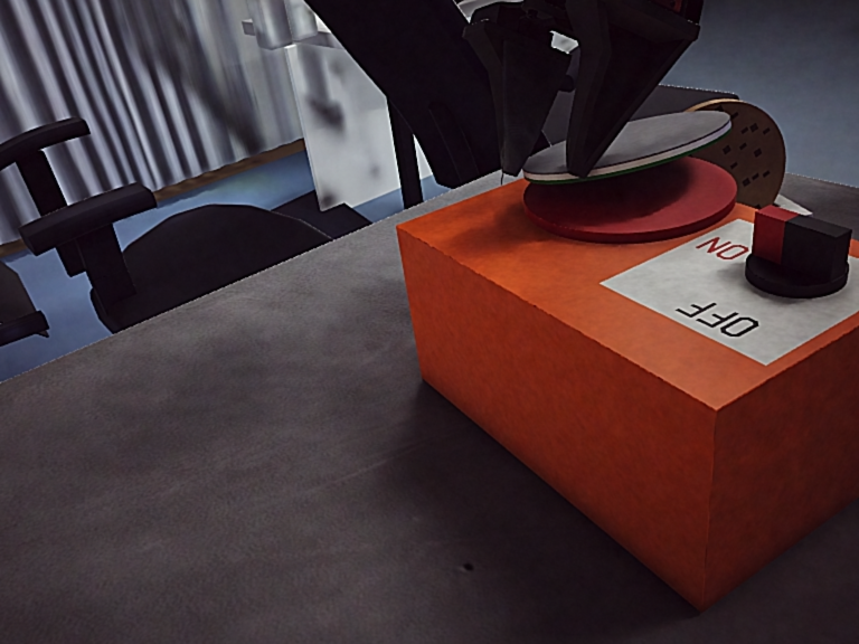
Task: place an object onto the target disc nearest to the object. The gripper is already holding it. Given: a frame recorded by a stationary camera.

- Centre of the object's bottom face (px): x=623, y=151
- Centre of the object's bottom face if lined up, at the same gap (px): x=626, y=161
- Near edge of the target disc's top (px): x=626, y=233
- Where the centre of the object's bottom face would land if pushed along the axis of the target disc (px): x=623, y=177
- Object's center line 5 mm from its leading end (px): x=621, y=142
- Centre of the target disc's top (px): x=626, y=188
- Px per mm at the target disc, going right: 1.9
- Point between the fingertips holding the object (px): x=543, y=176
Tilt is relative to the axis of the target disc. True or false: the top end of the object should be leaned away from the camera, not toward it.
False
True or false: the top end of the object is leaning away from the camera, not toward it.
True
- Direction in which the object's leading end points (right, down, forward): [0.27, 0.90, 0.33]
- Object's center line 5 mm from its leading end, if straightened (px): x=623, y=142
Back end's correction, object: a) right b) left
a
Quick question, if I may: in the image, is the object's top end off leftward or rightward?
It is off 10° leftward.
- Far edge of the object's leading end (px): x=626, y=132
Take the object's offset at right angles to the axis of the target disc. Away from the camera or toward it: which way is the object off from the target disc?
away
